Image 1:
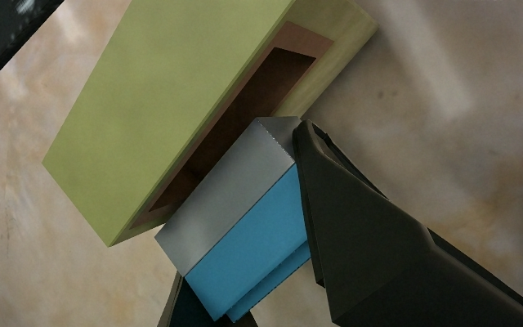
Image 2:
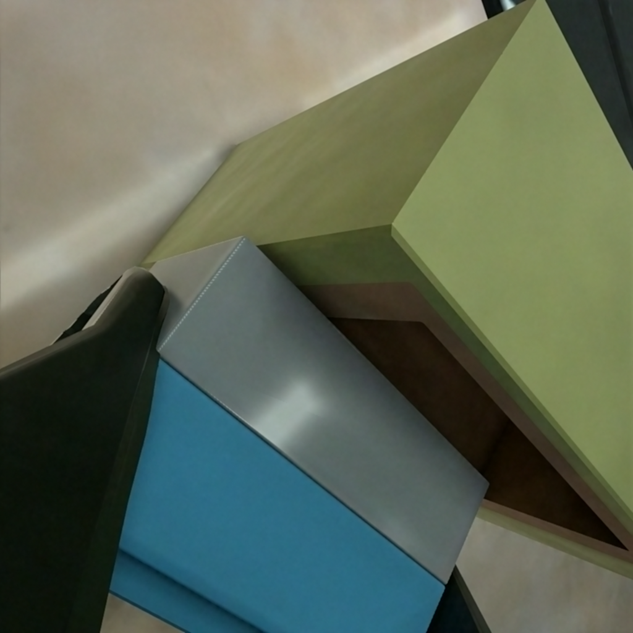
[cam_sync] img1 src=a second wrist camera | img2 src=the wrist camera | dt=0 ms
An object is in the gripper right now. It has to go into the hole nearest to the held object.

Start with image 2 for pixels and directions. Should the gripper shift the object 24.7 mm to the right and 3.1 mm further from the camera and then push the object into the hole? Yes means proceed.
No. Swing the object's rear end 4 deg further from the camera, pivoting on its leading end. Then make that move, and push it straight in.

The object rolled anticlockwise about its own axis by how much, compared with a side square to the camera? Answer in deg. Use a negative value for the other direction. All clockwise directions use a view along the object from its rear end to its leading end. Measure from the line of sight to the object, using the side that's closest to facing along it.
-33
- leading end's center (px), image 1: (225, 176)
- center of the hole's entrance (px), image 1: (233, 134)
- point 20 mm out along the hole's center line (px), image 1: (274, 177)
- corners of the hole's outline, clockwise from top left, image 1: (274, 46), (316, 58), (207, 190), (147, 212)
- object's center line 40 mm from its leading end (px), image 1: (293, 260)
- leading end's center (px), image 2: (325, 373)
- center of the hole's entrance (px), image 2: (455, 434)
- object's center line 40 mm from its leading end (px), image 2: (192, 591)
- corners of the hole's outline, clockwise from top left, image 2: (276, 314), (422, 321), (630, 551), (473, 494)
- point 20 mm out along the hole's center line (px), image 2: (401, 539)
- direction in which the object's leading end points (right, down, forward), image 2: [0.50, -0.77, 0.39]
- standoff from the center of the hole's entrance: 3.2 mm
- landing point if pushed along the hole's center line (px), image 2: (334, 358)
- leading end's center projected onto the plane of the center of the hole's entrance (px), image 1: (219, 170)

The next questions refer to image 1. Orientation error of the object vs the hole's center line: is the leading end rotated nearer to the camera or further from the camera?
further

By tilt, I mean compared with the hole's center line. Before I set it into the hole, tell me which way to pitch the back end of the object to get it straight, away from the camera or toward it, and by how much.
Away from the camera by 2°
